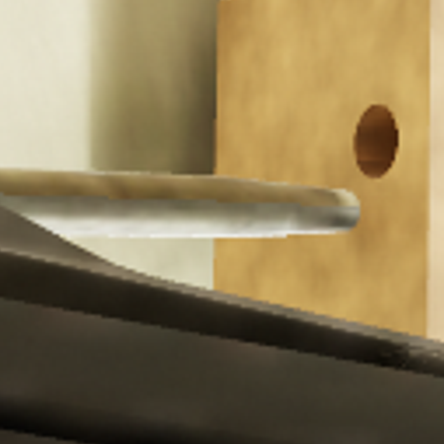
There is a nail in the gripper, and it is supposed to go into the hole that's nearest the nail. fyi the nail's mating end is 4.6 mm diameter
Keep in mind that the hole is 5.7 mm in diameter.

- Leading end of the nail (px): [345, 210]
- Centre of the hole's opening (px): [375, 141]
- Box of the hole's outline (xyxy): [353, 103, 398, 178]
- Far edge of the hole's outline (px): [353, 140]
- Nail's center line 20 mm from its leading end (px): [136, 204]
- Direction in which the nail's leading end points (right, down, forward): [0.90, 0.04, 0.42]
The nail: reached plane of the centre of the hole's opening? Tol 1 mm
Yes
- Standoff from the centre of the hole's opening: 1 mm
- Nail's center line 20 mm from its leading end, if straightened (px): [111, 198]
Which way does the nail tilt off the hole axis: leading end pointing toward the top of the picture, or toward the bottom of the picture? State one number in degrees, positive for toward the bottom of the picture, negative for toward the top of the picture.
-1
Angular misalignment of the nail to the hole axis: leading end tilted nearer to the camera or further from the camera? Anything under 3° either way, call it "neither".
Further
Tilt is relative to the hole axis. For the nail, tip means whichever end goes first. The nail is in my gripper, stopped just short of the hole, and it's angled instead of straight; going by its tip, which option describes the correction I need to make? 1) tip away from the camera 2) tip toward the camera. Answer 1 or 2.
2
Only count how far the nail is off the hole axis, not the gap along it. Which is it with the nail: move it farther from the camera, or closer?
Move it closer to the camera, 2 mm.
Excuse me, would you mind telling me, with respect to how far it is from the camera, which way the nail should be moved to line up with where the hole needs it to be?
Nearer the camera
